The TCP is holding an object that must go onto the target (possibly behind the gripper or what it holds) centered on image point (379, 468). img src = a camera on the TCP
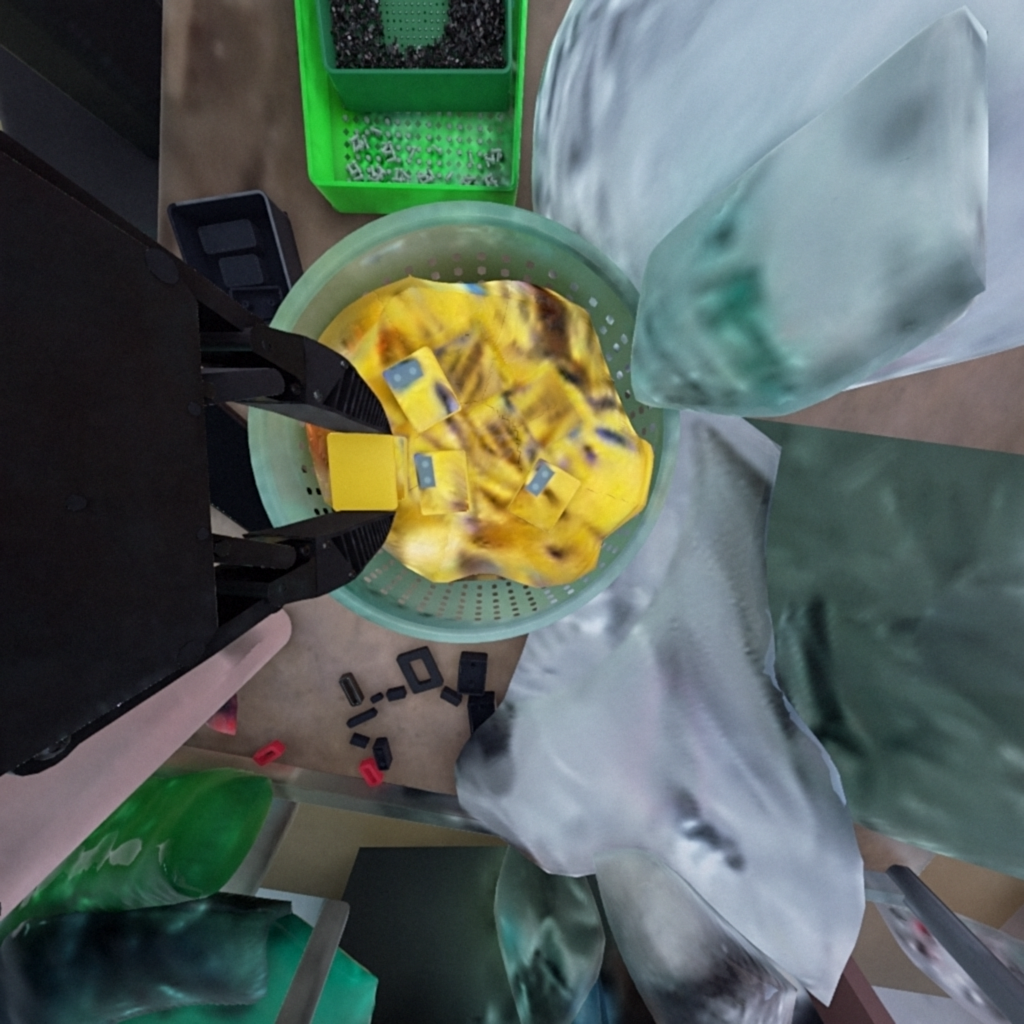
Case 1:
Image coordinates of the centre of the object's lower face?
(365, 472)
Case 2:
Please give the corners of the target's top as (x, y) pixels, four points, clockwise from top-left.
(351, 433), (404, 437), (405, 501), (354, 497)
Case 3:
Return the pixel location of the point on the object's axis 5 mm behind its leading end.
(362, 472)
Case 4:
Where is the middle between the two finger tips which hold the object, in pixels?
(372, 472)
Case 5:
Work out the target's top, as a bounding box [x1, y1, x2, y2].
[351, 433, 405, 501]
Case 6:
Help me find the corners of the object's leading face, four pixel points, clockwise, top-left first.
(331, 434), (394, 434), (398, 508), (337, 509)
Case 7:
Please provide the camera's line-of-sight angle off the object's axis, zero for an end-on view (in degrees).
16°
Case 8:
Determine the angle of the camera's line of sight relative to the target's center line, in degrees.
22°
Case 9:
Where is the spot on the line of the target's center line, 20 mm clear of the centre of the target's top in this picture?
(365, 472)
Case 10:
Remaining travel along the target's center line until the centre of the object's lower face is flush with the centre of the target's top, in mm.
28 mm
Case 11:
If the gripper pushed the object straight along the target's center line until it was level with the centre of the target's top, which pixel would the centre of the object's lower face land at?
(384, 466)
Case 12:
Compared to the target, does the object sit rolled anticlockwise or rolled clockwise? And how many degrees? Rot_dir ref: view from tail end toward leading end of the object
Anticlockwise, 4°
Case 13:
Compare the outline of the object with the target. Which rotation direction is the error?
Counterclockwise
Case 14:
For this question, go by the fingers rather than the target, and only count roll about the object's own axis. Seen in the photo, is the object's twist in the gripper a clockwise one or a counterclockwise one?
It's a counterclockwise twist.
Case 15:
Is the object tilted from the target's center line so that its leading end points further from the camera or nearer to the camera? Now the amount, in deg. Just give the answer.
Further, 9°
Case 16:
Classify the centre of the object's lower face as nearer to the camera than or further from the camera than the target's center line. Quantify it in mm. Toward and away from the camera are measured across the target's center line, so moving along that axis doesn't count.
Nearer, 4 mm
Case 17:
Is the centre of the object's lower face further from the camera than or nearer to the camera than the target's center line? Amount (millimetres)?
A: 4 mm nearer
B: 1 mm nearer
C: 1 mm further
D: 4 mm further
A
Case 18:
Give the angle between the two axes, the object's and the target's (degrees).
10°
